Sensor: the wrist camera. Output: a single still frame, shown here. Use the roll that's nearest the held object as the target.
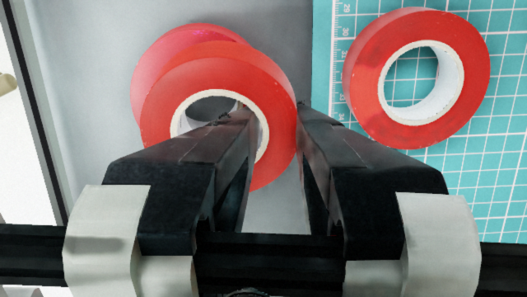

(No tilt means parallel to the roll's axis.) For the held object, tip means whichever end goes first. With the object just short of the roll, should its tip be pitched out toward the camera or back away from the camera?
Back away from the camera

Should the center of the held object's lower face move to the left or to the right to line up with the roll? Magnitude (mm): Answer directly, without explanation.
10.3 mm left

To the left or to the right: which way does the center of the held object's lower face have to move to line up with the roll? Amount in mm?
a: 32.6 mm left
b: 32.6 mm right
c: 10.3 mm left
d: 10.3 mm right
c

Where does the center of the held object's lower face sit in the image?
[224, 111]

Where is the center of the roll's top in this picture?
[200, 101]

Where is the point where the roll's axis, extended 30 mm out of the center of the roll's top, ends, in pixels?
[193, 127]

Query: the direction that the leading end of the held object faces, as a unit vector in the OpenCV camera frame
[-0.01, -0.54, 0.84]

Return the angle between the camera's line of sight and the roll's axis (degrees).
18.8

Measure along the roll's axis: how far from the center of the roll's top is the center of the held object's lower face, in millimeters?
8.3 mm

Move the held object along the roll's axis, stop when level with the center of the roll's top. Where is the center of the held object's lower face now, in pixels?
[224, 105]
